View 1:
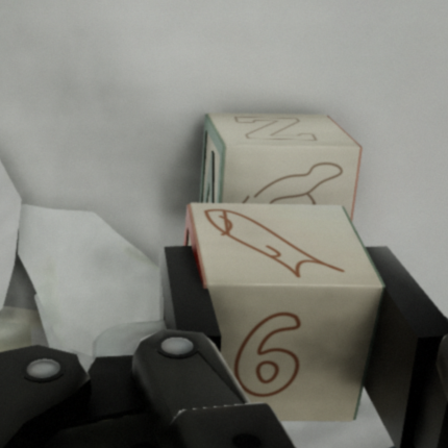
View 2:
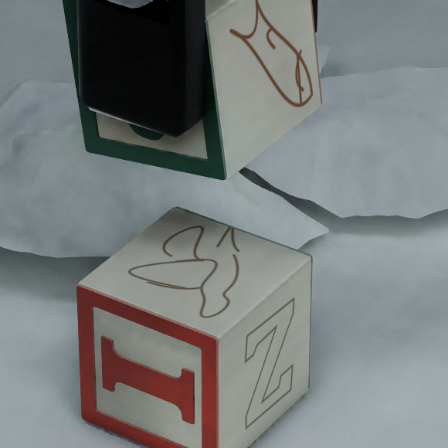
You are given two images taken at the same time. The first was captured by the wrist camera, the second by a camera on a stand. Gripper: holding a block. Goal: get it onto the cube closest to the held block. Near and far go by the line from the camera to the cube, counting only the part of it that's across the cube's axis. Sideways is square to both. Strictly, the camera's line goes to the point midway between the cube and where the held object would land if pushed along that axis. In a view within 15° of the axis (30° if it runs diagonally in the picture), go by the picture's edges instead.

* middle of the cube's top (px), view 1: (286, 210)
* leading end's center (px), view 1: (256, 268)
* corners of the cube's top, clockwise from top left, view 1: (222, 144), (363, 146), (346, 272), (213, 271)
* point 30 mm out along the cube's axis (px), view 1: (320, 263)
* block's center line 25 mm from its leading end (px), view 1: (279, 341)
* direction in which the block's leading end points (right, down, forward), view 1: [-0.03, -0.53, 0.85]
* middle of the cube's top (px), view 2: (195, 268)
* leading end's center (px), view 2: (205, 129)
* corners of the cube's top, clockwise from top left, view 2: (73, 283), (174, 203), (314, 254), (217, 339)
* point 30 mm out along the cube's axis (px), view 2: (194, 120)
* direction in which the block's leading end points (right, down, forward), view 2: [0.11, 0.86, 0.49]
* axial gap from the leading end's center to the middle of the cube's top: 21.6 mm
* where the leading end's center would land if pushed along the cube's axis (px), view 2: (205, 233)
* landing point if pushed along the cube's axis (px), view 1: (238, 230)
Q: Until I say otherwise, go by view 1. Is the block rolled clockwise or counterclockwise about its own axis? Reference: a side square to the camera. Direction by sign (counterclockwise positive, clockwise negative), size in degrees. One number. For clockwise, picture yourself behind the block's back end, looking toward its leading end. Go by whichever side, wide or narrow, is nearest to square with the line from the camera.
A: -21
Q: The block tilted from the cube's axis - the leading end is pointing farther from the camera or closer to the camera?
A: closer
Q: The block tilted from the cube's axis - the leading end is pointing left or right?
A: right
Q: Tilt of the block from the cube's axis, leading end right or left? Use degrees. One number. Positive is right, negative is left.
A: 5
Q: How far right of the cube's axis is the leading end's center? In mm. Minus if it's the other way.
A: -11.3
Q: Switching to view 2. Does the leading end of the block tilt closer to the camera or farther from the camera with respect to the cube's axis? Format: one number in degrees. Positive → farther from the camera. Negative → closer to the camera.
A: -5
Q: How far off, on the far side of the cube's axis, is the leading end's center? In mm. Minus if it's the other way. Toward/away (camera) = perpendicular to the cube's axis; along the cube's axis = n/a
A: 11.2
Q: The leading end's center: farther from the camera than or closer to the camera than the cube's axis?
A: farther
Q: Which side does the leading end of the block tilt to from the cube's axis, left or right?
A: right
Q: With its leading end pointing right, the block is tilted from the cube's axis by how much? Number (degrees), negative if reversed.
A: 6
